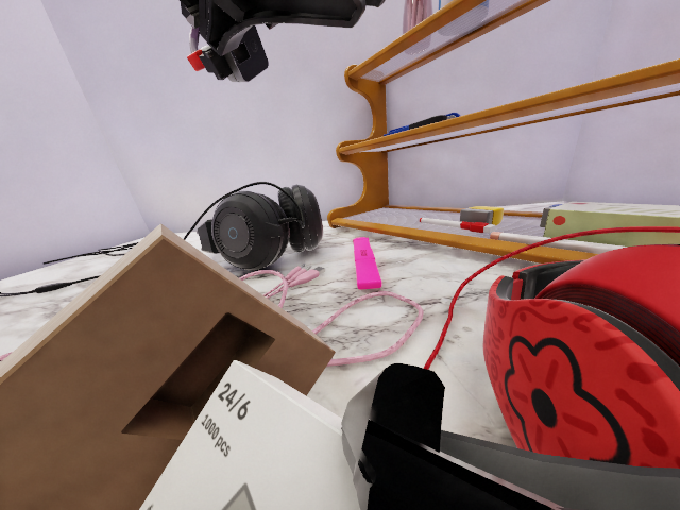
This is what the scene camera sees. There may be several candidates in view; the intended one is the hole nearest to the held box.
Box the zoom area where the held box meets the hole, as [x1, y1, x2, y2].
[20, 140, 390, 510]
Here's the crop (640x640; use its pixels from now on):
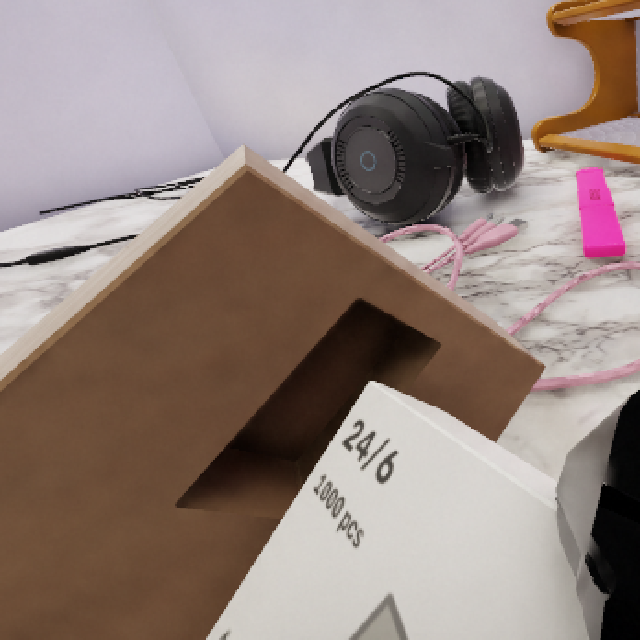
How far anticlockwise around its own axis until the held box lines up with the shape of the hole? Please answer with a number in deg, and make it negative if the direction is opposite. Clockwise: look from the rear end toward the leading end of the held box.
0.8
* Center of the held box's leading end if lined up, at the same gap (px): [351, 481]
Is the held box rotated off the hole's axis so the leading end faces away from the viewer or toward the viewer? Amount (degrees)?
Away, 9.8°
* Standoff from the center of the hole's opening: 15.1 mm
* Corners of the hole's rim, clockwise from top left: [358, 296], [442, 344], [305, 521], [172, 506]
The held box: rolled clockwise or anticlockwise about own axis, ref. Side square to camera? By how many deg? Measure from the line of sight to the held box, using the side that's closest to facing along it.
Anticlockwise, 24.8°
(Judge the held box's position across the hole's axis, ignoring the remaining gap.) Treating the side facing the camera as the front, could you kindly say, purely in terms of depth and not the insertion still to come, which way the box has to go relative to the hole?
Toward the front
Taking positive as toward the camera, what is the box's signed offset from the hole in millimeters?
-3.9 mm
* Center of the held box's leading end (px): [344, 510]
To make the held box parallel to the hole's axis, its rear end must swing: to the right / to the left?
Left
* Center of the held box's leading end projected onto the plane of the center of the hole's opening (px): [325, 435]
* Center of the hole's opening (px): [331, 411]
